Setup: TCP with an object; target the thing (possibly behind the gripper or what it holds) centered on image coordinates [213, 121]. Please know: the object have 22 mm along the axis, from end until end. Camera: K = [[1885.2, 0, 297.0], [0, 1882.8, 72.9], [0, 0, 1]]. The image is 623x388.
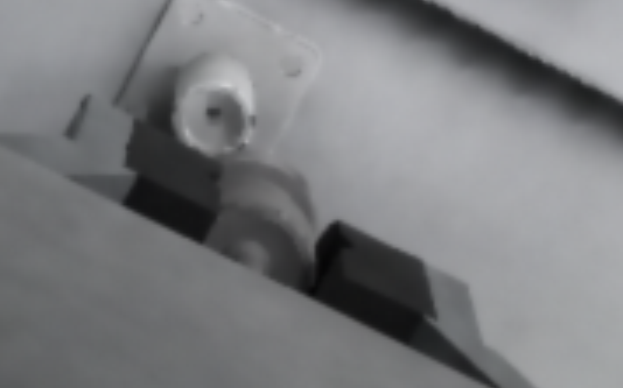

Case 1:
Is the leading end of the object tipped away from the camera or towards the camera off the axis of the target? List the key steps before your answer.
Leading end at [244, 216]
10 mm back along its center line: [244, 252]
If it were straight, that would be at [245, 246]
The difference has a component of 6.2 px away from the camera
At about 9.87 px/mm, that's 6.2 / 9.87 = 0.6 mm
Its tail end leans asin(0.6 / 10) = 3° that way, so its leading end points towards the camera
Final answer: Towards
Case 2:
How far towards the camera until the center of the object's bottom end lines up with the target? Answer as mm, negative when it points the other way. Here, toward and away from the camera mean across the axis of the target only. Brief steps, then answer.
Leading end at [244, 216], target at [213, 121]
Gap along the axis ≈ 1.4 mm
Pushed straight on, it lands at [244, 212]
Its miss has a component of 90.7 px away from the camera
Scale that way ≈ 9.45 px/mm
Offset = 90.7 / 9.45 = 9.6 mm
Final answer: 9.6
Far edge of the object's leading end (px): [244, 284]
